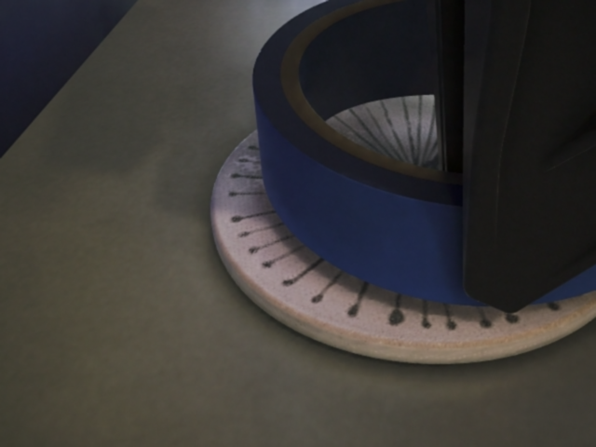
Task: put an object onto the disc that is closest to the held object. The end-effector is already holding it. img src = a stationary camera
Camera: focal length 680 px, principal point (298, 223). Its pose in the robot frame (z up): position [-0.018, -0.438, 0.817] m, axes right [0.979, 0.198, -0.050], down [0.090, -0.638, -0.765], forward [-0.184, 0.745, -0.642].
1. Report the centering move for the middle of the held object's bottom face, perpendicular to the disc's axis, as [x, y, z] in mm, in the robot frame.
[-9.0, -2.2, 0.0]

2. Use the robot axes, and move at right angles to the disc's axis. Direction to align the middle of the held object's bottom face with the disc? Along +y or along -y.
-y

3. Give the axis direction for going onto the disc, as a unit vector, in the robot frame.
[0.00, 0.00, -1.00]

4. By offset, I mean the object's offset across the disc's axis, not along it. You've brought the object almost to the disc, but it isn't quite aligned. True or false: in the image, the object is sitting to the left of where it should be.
False

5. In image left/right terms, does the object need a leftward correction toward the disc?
Yes

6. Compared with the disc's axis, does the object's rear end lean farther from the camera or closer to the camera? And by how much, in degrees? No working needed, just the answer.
0.8 degrees closer

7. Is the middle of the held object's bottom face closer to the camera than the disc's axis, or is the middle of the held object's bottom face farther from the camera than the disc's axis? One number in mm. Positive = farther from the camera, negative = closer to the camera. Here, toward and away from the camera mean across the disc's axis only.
+2.3
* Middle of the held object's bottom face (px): (456, 156)
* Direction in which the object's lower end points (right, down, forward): [0.05, 0.76, 0.65]
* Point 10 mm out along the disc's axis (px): (419, 152)
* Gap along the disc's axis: 8.0 mm
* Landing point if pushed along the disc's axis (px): (453, 182)
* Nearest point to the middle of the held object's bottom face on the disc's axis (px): (419, 158)
